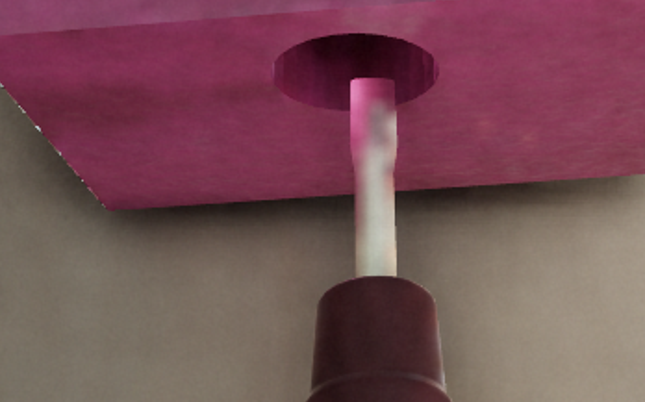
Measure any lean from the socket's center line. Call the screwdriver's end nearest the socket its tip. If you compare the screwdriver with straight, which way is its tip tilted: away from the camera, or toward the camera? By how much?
Away from the camera, 12 degrees

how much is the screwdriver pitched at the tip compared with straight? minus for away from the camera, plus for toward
-12°

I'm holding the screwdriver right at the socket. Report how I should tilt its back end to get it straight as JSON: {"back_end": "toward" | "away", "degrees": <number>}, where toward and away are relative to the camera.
{"back_end": "away", "degrees": 12}

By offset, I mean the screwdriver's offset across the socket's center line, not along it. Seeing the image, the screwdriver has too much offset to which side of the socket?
The right

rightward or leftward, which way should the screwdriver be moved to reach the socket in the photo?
leftward

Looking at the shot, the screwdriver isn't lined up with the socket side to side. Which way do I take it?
Left
